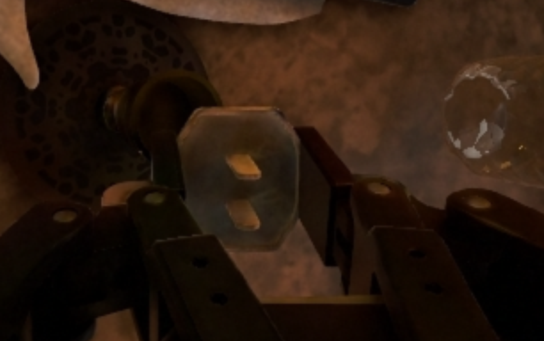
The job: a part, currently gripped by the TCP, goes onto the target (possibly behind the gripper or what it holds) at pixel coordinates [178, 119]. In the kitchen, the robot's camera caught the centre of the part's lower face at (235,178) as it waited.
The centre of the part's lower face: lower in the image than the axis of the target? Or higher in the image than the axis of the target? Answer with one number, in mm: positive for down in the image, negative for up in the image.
12

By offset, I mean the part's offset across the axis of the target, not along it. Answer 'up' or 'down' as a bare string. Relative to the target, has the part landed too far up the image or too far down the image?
down
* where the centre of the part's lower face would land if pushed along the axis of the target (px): (212,170)
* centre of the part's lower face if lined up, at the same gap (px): (199,122)
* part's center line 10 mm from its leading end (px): (242,190)

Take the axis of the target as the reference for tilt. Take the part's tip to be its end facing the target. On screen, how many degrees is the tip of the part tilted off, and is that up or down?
13°, up

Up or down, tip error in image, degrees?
Up 13°
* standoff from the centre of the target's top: 16 mm

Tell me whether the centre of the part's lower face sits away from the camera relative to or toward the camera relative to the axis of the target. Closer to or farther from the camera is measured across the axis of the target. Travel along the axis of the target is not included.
away

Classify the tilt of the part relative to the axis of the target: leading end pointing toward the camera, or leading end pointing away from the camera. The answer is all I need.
away
